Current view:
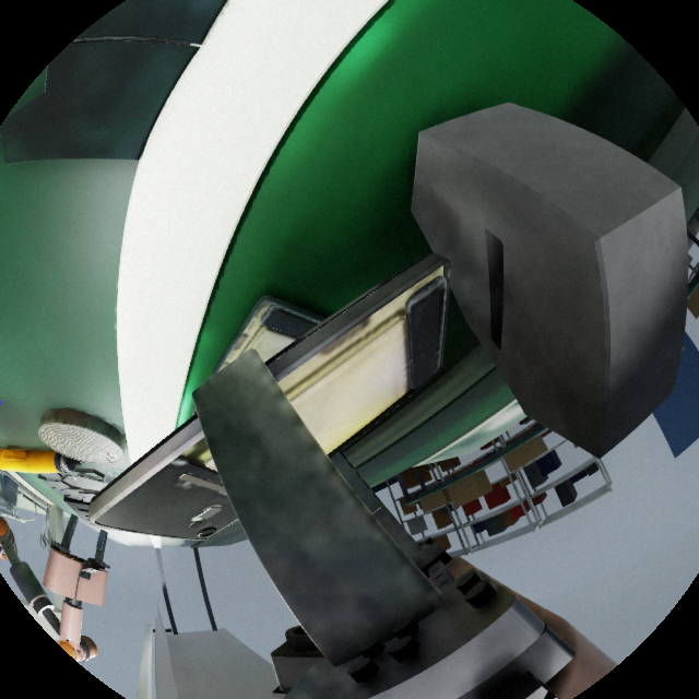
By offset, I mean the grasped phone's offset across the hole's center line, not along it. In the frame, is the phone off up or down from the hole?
up
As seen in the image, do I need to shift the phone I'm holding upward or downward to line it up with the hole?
downward
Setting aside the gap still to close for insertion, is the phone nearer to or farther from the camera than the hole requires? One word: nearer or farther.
farther
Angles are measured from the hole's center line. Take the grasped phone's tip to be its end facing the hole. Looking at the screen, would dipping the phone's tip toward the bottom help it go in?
Yes
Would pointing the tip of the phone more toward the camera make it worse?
No
